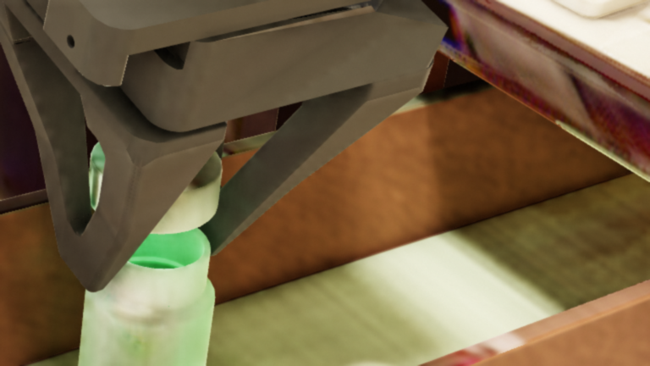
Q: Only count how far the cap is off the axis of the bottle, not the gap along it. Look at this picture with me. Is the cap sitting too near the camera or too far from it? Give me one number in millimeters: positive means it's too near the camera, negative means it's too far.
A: -2.2 mm

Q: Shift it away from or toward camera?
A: Toward

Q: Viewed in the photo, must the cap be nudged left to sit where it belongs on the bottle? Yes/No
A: No

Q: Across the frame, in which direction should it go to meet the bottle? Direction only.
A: right
